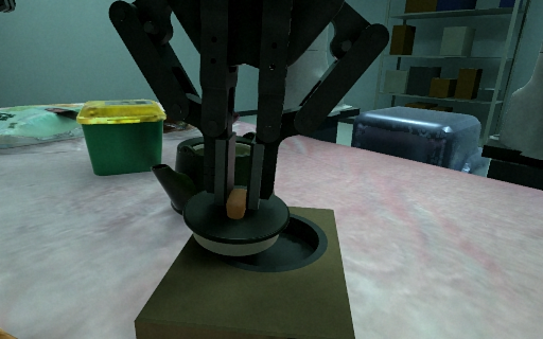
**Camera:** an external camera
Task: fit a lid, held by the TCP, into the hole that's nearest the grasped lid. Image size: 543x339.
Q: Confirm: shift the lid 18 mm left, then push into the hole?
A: Not yet. That move goes the wrong way. Swing the lid's back end 3° left and 6° to the far side, pivoting on its leading end. Shift the lid 18 mm right. Then push it straight in.
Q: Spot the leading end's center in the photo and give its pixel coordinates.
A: (236, 229)
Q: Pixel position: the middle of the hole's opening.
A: (267, 236)
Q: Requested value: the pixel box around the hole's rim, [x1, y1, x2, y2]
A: [214, 213, 319, 266]
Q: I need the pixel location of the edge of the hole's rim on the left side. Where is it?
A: (215, 235)
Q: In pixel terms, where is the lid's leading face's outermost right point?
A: (278, 231)
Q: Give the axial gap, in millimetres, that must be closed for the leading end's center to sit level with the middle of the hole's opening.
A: 4 mm
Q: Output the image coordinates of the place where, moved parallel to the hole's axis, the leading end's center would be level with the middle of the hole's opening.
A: (236, 235)
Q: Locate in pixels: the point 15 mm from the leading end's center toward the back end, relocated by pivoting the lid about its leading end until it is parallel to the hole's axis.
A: (236, 205)
